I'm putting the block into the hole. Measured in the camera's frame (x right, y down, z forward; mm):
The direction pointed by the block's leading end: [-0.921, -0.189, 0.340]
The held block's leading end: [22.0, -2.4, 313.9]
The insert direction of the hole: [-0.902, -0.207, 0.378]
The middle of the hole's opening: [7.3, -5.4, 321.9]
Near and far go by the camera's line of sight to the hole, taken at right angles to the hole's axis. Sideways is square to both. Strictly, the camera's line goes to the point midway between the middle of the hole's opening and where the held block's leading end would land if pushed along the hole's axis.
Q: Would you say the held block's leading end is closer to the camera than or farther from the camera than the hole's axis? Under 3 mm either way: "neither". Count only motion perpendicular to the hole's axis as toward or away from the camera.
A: neither
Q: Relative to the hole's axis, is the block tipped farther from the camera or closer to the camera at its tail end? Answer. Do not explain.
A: farther
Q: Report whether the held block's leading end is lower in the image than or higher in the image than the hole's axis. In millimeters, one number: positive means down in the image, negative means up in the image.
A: 0
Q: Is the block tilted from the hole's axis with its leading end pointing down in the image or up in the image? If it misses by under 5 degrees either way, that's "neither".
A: neither
